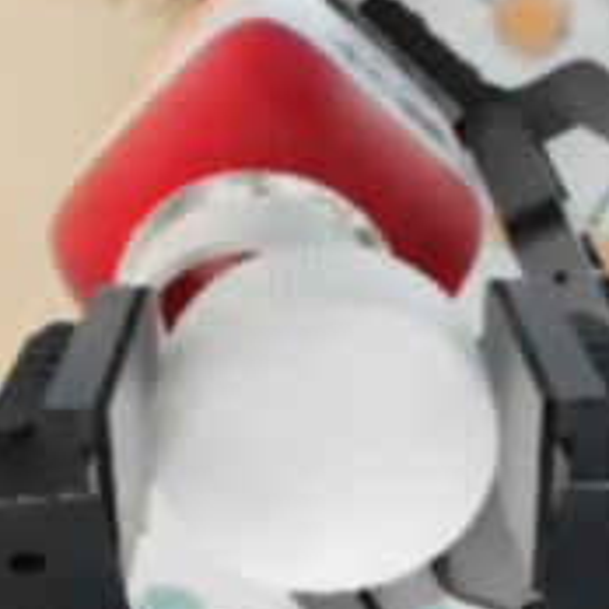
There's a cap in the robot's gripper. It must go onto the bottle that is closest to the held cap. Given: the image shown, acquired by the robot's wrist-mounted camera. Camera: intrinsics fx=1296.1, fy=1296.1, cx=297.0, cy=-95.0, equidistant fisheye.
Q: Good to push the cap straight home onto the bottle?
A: Not yet. Shift the cap 9 mm left and 3 mm closer to the camera. Then push it straight on.
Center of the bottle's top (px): (251, 359)
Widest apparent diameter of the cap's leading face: 326 px
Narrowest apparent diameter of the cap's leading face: 286 px
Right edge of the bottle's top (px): (383, 363)
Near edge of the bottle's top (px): (254, 237)
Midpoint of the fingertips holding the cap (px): (322, 374)
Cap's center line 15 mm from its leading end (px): (323, 449)
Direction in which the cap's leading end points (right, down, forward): [0.01, -0.07, 1.00]
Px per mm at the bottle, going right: 7.9
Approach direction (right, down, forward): [0.01, -0.08, 1.00]
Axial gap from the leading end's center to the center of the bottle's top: 4 mm
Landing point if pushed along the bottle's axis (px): (321, 380)
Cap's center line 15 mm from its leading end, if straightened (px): (323, 449)
